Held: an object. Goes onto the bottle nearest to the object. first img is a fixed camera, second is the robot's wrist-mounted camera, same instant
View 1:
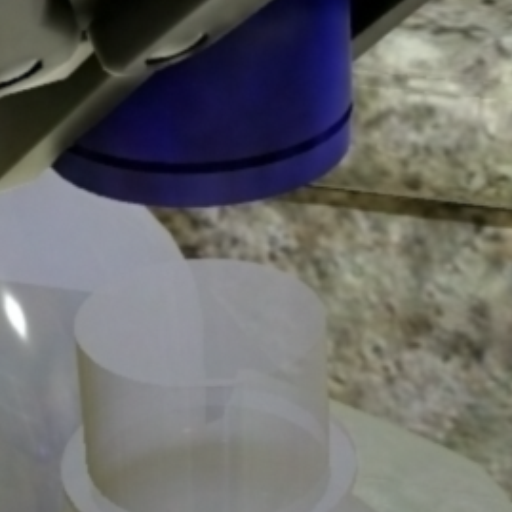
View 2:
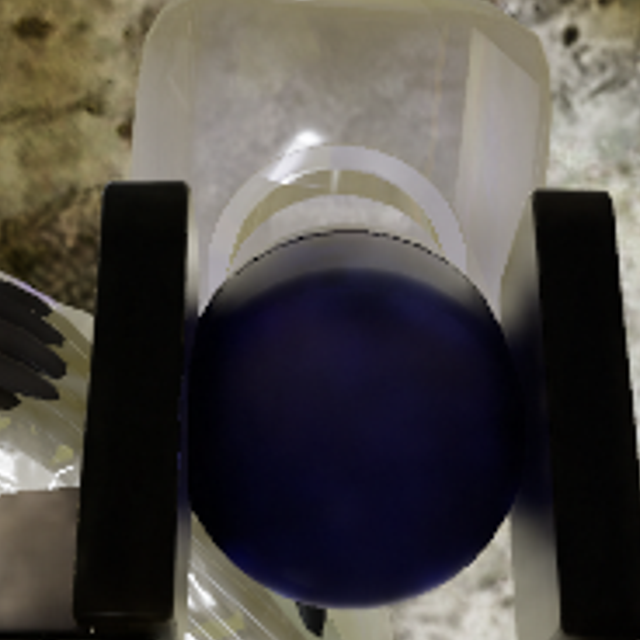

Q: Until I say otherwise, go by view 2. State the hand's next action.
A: It's lined up and straight, so push it straight on.
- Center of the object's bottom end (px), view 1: [196, 137]
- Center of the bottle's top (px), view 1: [199, 318]
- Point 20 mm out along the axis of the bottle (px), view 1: [192, 142]
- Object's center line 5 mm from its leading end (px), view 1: [195, 91]
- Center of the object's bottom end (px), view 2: [346, 378]
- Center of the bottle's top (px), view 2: [339, 312]
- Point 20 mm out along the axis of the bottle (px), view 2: [343, 373]
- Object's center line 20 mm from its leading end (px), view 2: [352, 464]
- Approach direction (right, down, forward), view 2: [0.00, -0.16, 0.99]
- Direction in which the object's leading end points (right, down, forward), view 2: [0.00, -0.17, 0.99]
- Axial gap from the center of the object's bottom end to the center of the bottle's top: 21 mm
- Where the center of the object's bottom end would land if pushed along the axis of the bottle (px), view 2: [342, 314]
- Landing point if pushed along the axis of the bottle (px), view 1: [203, 318]
